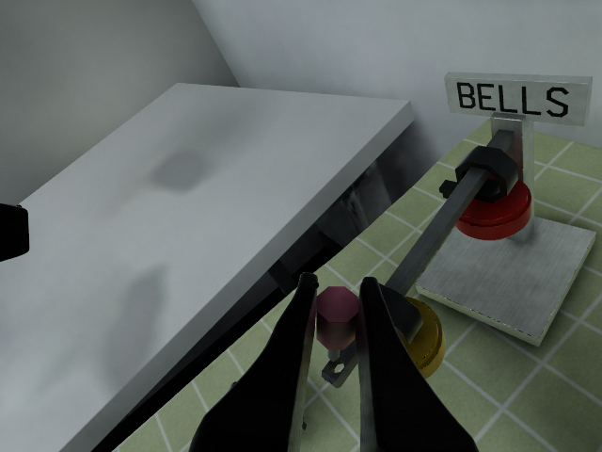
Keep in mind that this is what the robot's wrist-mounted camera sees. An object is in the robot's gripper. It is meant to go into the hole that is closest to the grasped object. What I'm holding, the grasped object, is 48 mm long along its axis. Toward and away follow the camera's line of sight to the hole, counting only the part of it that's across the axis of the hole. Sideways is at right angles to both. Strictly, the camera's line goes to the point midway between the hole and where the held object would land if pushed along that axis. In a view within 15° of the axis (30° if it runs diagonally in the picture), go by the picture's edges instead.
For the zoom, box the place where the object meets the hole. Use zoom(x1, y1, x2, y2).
zoom(270, 310, 370, 410)
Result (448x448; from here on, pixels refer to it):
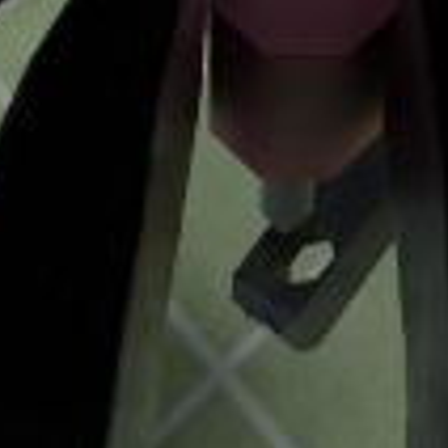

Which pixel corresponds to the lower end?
(283, 222)

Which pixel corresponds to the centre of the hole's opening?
(299, 247)

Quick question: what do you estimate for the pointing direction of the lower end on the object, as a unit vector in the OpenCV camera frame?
[0.03, 0.66, 0.75]

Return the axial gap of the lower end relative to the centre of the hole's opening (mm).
4.6

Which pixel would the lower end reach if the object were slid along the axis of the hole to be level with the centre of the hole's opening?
(298, 241)

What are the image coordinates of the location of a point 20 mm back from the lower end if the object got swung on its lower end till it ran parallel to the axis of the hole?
(211, 130)

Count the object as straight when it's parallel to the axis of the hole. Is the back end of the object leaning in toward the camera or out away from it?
toward

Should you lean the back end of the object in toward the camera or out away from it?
away

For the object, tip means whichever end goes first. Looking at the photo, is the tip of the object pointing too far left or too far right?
It's pointing too far left.

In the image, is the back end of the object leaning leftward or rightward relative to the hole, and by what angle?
Rightward, 16°
